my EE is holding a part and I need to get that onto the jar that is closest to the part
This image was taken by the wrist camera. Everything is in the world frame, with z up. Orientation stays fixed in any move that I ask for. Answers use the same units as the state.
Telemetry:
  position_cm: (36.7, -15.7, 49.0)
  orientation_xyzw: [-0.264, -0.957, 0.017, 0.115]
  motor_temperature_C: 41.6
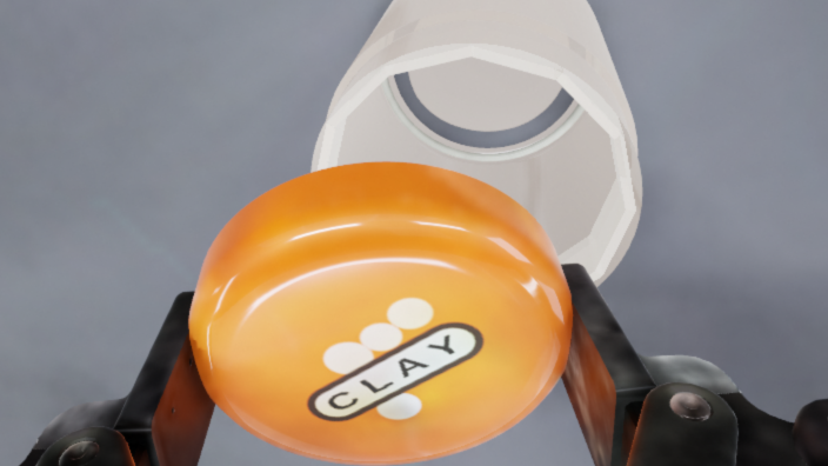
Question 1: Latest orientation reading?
[-0.264, -0.957, 0.017, 0.115]

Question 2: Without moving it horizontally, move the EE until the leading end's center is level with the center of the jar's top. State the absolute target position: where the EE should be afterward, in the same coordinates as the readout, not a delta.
(36.7, -15.7, 47.6)
